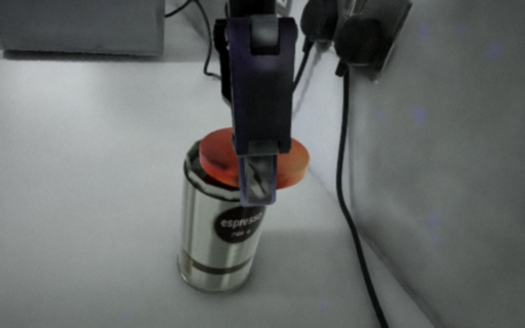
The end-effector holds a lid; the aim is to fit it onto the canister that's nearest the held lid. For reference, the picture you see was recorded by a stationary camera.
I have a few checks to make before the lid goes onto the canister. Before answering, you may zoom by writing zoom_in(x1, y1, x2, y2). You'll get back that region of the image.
zoom_in(100, 70, 350, 320)
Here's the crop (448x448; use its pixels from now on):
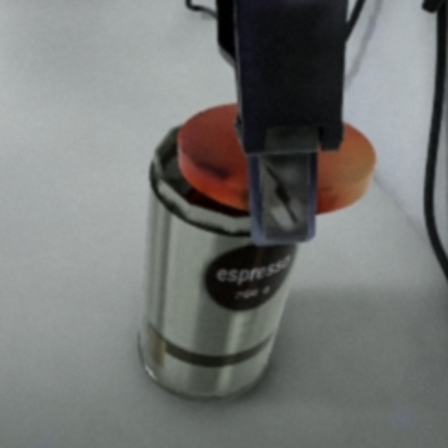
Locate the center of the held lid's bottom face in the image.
(275, 163)
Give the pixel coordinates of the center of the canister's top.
(238, 161)
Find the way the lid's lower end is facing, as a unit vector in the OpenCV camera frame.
[-0.12, 0.87, 0.47]
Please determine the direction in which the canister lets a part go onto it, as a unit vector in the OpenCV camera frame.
[-0.20, 0.77, 0.61]
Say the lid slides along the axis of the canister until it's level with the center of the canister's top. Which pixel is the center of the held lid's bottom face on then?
(270, 186)
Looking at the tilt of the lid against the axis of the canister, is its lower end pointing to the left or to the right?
Right
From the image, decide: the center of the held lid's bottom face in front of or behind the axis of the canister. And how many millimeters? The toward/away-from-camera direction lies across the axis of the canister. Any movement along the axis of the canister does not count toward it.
12.1 mm in front
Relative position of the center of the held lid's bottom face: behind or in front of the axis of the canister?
In front
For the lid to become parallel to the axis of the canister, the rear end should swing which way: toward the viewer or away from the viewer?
Toward
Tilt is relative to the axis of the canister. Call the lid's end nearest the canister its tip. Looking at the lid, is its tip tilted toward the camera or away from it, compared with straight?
toward
